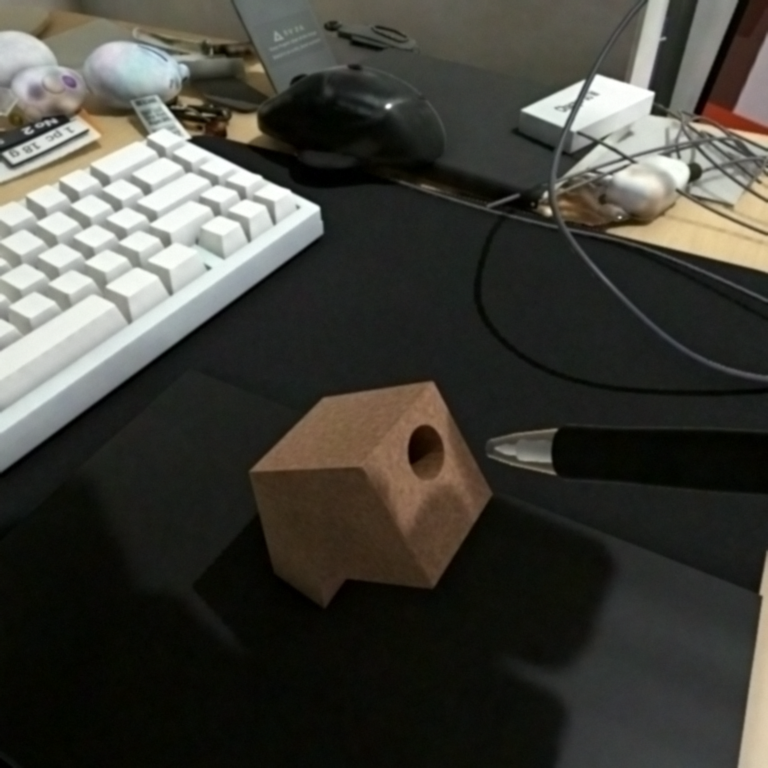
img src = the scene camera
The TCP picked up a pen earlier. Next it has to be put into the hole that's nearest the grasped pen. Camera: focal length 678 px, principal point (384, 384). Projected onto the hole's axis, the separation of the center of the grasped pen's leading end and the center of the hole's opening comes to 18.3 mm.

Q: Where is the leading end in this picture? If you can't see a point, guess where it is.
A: (489, 448)
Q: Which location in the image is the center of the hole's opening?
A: (426, 452)
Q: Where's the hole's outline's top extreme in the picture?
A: (424, 424)
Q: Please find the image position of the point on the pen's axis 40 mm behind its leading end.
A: (681, 458)
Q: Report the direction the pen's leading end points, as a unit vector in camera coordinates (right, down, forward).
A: [-0.77, 0.01, 0.64]
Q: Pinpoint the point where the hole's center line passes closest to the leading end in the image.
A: (490, 448)
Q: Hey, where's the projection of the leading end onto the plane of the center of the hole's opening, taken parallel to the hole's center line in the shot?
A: (425, 452)
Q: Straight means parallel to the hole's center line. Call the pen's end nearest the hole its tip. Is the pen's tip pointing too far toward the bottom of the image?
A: No
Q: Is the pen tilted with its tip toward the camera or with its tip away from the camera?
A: It's tilted 4° with its tip toward the camera.
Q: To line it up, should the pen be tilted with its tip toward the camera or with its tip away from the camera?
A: Tilt it 4° with its tip away from the camera.
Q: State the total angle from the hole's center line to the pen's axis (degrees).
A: 7 degrees
